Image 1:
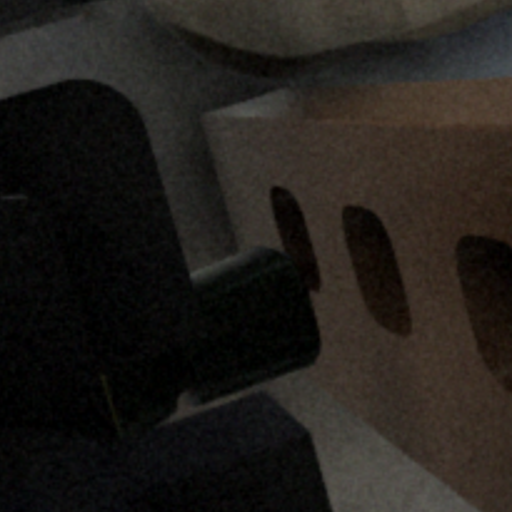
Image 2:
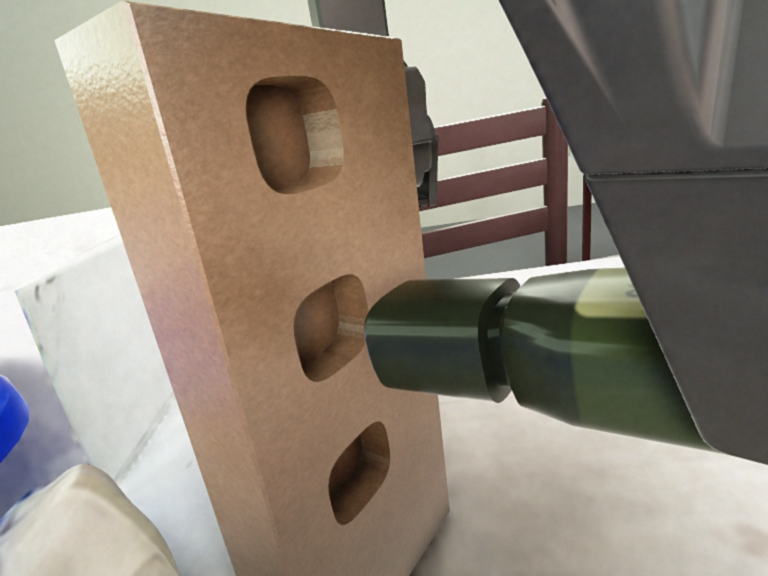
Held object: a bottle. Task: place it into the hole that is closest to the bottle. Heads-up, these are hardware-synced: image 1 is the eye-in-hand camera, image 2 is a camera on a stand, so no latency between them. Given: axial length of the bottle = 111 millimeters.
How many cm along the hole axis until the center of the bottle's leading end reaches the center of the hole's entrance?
1.78 cm
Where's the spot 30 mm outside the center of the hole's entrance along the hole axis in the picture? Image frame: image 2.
(448, 348)
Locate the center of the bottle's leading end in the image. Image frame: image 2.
(396, 331)
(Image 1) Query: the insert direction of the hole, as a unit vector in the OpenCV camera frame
[0.94, -0.32, 0.14]
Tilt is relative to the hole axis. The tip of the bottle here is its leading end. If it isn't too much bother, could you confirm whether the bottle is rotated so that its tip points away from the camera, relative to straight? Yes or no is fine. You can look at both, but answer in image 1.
Yes
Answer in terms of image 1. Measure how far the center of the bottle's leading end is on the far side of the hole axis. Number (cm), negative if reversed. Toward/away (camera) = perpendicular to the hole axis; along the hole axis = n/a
-0.17
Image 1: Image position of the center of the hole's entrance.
(375, 270)
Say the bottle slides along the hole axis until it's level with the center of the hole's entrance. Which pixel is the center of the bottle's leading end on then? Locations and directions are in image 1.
(379, 271)
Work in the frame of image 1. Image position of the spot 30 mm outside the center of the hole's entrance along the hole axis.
(228, 322)
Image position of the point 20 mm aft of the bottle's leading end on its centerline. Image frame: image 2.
(482, 336)
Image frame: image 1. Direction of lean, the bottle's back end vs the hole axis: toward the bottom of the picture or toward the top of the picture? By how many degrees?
1.1 degrees down
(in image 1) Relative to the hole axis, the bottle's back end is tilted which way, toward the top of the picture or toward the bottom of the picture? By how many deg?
1.1 degrees down
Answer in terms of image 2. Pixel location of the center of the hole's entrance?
(335, 326)
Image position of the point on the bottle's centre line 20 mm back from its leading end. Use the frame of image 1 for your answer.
(194, 339)
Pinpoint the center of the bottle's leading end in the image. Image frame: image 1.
(291, 302)
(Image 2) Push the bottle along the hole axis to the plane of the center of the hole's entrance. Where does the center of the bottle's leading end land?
(334, 320)
